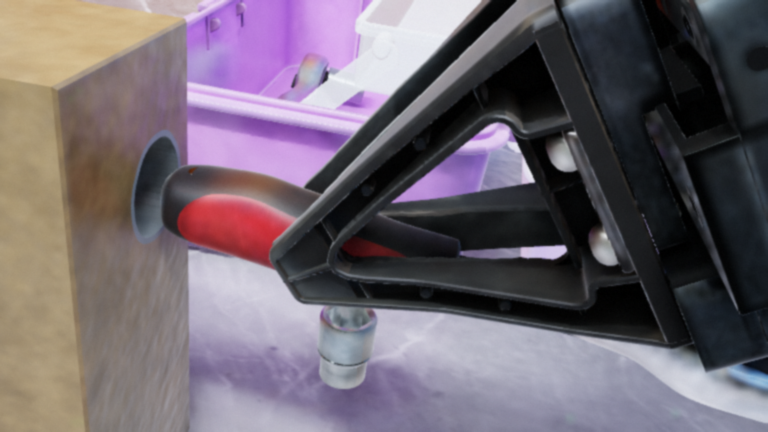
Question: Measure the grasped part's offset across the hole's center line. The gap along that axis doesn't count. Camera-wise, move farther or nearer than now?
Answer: Nearer

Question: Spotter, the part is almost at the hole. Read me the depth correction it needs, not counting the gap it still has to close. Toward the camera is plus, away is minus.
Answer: +3.2 mm

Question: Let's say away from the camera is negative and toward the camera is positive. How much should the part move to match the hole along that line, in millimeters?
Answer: +3.2 mm

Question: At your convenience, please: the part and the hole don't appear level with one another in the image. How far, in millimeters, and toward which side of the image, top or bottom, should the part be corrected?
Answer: Toward the top, 0.8 mm

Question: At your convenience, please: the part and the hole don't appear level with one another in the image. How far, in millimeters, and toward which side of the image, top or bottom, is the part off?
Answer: Toward the bottom, 0.8 mm

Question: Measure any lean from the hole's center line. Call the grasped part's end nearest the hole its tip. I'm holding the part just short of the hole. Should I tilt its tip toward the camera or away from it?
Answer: Away from the camera.

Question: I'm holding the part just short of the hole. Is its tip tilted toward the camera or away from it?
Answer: Toward the camera.

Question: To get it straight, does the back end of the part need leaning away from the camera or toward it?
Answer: Toward the camera

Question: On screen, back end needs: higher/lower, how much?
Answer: Higher, 6°
